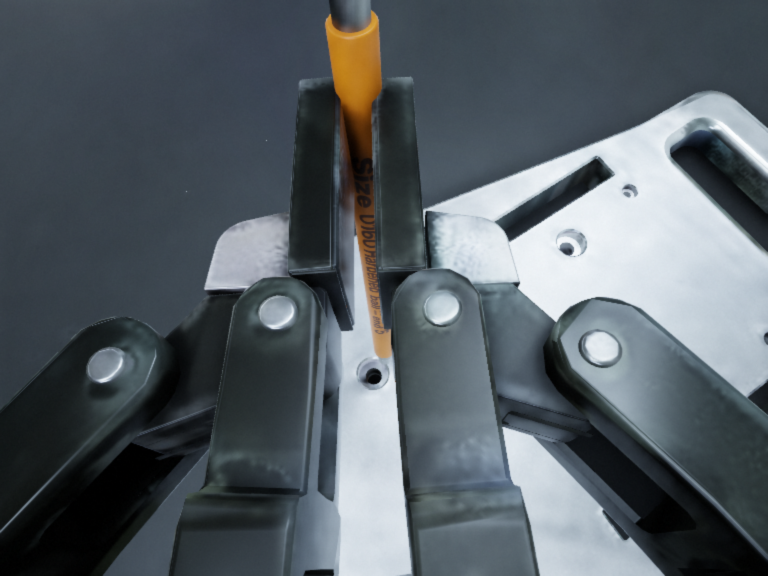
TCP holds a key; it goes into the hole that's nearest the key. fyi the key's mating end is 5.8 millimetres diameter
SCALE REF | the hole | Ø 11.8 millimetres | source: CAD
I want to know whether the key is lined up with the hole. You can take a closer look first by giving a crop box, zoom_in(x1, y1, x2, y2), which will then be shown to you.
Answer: zoom_in(340, 310, 440, 410)
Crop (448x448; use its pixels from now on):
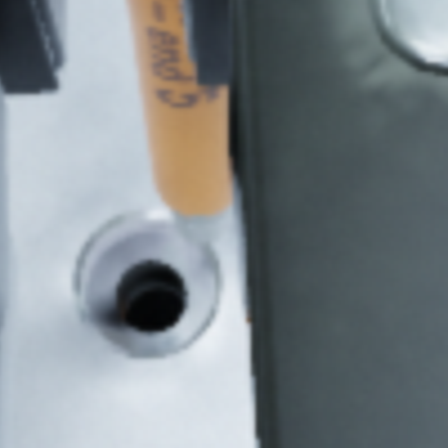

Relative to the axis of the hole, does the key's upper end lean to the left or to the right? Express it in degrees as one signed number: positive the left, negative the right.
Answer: 1

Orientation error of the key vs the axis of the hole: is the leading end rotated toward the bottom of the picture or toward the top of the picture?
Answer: Down

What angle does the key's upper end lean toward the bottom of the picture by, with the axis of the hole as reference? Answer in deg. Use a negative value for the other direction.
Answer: -8

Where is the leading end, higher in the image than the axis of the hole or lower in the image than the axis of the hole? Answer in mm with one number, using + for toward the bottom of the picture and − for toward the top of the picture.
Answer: -4.7

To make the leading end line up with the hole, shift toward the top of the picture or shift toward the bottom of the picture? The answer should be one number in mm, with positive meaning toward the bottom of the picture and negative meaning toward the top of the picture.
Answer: 4.7

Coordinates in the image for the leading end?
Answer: (204, 221)

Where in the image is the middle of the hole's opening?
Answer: (147, 283)

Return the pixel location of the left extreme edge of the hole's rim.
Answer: (78, 283)

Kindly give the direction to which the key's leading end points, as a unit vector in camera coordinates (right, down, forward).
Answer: [0.04, 0.47, 0.88]

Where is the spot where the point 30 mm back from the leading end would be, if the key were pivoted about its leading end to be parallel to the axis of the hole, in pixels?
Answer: (193, 136)

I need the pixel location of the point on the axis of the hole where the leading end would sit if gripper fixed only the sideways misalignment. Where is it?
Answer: (145, 276)

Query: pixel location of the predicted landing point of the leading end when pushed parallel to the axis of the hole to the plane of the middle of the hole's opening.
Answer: (205, 229)

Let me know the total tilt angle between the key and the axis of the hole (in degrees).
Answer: 8°
